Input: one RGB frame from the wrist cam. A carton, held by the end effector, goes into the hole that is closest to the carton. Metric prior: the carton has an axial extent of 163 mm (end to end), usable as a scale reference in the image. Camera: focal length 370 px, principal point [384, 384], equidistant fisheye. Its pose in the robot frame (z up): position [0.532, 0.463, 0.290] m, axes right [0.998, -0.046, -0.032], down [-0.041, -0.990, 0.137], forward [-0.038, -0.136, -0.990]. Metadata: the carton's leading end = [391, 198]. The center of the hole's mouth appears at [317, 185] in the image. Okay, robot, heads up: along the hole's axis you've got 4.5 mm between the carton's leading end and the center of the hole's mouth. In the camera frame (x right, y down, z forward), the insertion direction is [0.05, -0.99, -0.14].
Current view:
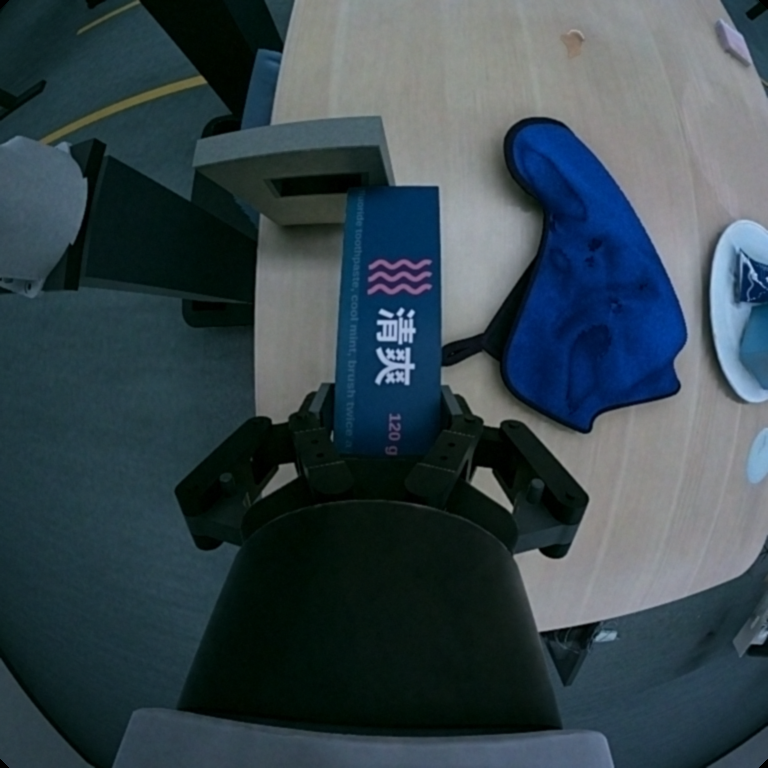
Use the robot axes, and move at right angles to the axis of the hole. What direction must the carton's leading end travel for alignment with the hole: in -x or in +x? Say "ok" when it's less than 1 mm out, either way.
-x
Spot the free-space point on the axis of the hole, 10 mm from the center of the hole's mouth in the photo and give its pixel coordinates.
[315, 200]
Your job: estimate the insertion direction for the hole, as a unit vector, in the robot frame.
[0.09, 1.00, 0.00]
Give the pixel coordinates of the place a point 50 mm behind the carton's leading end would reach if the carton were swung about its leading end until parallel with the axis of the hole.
[387, 277]
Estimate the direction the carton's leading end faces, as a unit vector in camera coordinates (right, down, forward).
[0.04, -0.99, 0.10]
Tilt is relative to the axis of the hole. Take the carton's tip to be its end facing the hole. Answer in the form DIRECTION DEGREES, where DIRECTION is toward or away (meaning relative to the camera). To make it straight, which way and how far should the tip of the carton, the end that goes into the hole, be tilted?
toward 13.4
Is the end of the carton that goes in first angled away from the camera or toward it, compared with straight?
away
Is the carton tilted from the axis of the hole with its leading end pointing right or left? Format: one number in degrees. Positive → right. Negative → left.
0.9
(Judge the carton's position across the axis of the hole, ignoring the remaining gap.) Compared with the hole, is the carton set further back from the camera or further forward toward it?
Further back
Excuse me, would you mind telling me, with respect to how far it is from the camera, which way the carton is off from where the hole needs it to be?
Too far from the camera
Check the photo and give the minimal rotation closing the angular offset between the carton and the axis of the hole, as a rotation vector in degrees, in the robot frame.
[13, -1, -1]
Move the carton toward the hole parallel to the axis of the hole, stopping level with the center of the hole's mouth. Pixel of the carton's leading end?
[391, 191]
